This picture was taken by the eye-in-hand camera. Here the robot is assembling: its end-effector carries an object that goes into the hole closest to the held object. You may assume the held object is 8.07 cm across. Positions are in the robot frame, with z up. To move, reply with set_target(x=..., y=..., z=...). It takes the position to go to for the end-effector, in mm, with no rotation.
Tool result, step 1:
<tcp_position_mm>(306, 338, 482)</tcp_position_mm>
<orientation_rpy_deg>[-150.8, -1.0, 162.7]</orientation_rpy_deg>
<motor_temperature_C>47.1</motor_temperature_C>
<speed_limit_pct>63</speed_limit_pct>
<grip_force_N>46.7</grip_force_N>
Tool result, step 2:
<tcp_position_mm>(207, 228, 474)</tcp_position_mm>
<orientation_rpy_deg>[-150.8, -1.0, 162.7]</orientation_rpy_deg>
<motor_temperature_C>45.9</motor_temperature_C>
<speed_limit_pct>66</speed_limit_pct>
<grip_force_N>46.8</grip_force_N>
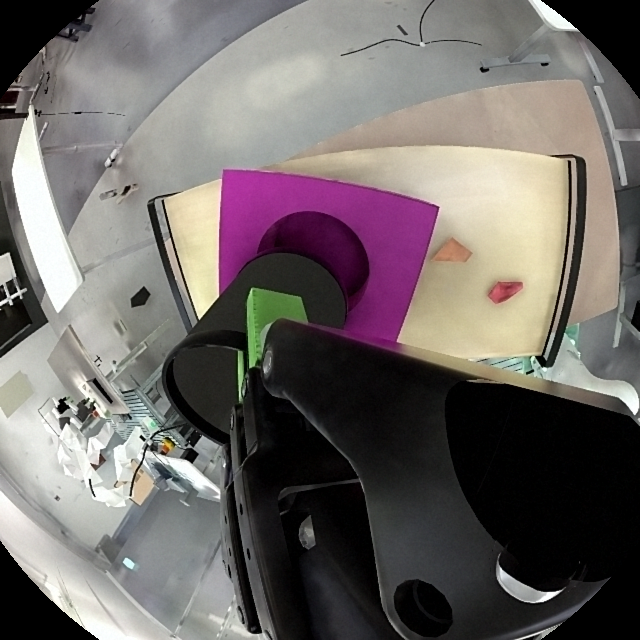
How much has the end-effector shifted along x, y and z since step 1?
(-99, -110, -8)
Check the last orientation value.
[-150.8, -1.0, 162.7]
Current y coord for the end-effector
228 mm
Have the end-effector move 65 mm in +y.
set_target(x=207, y=293, z=474)
